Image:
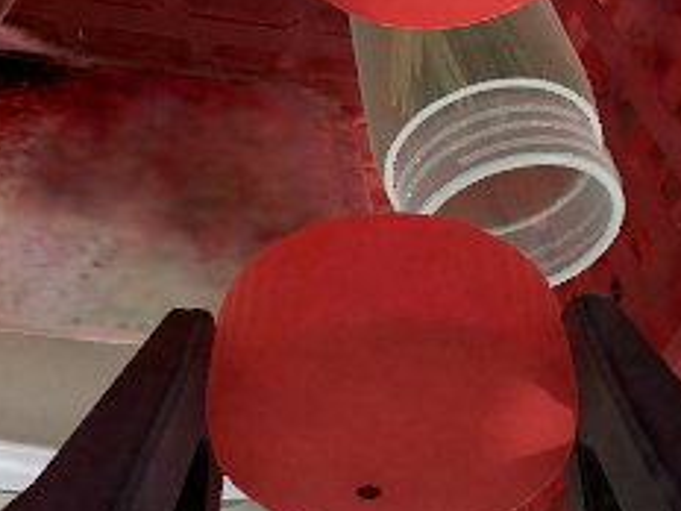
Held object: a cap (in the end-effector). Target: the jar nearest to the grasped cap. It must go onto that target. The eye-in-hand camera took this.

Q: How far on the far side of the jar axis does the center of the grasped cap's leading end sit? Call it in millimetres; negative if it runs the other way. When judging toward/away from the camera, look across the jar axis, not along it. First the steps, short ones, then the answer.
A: Leading end at (390, 346), jar at (518, 236)
Gap along the axis ≈ 23.0 mm
Pushed straight on, it lands at (368, 212)
Its miss has a component of 58.1 px nearer to the camera
Scale that way ≈ 4.24 px/mm
Offset = 58.1 / 4.24 = 13.7 mm
Answer: -13.7
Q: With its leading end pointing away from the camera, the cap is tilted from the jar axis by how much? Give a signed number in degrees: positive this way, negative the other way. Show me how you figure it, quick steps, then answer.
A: If it were straight, the cap would be seen about 58° from end-on
It's seen about 45° from end-on
Its tail end leans 58 - 45 = 13° nearer to the camera, so its leading end points further from the camera
Answer: 13
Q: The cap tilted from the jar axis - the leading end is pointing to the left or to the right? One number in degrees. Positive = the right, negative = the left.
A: 4
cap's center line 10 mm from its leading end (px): (392, 405)
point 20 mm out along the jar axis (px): (552, 342)
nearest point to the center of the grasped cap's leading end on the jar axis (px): (558, 360)
